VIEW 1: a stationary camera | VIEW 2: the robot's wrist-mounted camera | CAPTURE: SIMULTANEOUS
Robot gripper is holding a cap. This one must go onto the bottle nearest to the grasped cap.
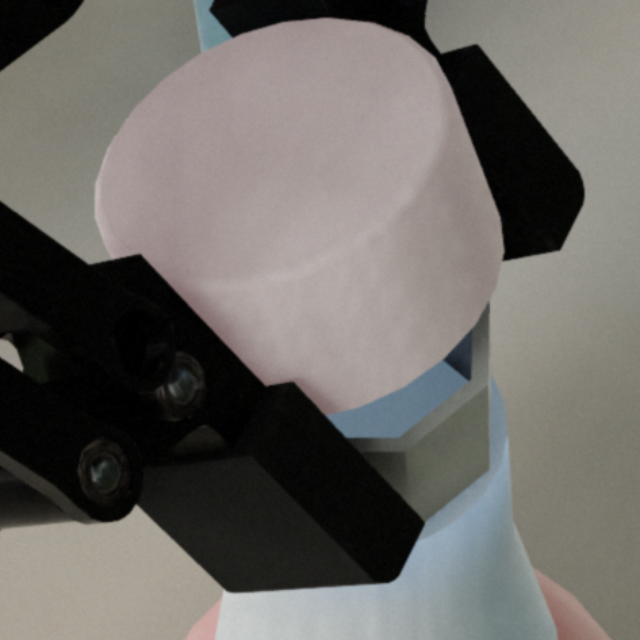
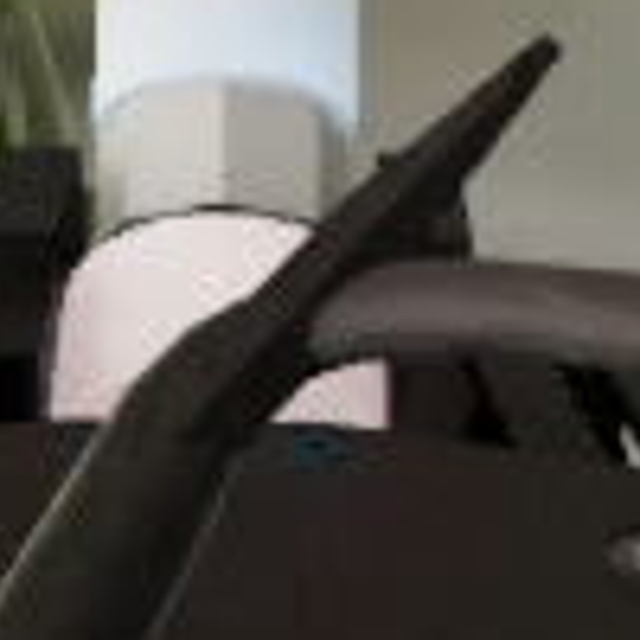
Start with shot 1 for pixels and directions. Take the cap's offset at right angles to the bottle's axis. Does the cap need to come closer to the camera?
Yes.
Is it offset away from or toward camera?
Away
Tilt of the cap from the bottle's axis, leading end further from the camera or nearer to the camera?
Nearer
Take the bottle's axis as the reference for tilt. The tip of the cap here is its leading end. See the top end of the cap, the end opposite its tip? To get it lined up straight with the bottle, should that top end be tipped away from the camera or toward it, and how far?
Toward the camera, 6.8 degrees.
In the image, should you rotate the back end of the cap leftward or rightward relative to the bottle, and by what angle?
Rightward, 13.4°
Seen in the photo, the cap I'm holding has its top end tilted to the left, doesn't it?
Yes
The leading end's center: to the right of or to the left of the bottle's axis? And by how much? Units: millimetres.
Left, 1.6 mm
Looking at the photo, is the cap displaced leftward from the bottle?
Yes
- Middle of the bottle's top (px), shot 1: (353, 339)
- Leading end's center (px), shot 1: (328, 279)
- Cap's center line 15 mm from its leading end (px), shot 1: (271, 152)
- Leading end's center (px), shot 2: (223, 316)
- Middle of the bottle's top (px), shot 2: (221, 257)
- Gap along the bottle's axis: 7.0 mm
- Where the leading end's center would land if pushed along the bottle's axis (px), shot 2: (225, 248)
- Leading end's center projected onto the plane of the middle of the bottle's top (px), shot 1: (333, 329)
